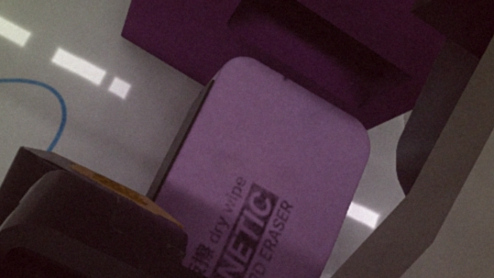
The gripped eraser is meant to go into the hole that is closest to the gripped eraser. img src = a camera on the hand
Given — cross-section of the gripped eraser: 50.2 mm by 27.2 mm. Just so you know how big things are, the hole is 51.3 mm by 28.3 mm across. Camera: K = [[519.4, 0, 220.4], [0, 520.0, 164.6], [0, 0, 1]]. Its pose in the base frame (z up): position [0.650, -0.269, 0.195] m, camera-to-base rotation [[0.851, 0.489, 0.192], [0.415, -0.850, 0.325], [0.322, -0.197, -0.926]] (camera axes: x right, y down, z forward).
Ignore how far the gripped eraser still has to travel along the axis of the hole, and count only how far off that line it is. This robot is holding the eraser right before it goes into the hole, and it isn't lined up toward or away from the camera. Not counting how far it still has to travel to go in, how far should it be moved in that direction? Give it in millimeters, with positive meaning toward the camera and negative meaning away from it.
+10 mm

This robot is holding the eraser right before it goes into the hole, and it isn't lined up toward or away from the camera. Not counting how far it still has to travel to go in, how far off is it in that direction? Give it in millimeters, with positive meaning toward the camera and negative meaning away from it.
-10 mm

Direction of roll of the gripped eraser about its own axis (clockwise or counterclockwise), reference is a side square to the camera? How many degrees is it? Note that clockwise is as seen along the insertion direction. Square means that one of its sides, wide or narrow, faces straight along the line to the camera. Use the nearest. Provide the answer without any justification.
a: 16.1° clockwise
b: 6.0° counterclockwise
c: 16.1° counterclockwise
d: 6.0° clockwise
a

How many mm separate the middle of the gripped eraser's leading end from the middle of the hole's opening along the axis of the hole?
12 mm

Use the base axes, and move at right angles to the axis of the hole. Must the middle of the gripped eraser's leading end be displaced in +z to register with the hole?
Yes

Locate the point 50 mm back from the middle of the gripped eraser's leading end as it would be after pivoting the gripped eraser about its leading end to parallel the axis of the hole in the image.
(222, 247)

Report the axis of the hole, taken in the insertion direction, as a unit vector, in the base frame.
[0.00, 1.00, 0.00]

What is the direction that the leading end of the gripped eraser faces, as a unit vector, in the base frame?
[-0.03, 1.00, 0.08]

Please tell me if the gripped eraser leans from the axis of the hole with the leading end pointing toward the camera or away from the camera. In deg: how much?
Toward, 4.8°

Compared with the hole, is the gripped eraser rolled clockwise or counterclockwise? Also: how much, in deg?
Clockwise, 0.7°

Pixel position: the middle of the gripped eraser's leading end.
(290, 98)

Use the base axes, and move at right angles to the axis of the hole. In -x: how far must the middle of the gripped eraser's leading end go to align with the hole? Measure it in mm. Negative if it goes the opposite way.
3

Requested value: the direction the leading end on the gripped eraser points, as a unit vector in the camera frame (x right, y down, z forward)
[0.42, -0.88, 0.25]

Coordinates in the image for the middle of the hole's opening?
(313, 49)

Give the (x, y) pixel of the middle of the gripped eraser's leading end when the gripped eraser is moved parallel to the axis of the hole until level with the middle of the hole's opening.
(304, 67)

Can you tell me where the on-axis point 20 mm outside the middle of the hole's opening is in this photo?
(287, 105)

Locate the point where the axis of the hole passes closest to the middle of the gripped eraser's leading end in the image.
(298, 82)

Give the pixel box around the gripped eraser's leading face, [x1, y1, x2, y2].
[221, 56, 357, 136]

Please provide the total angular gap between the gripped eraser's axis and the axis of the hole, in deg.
4.8°
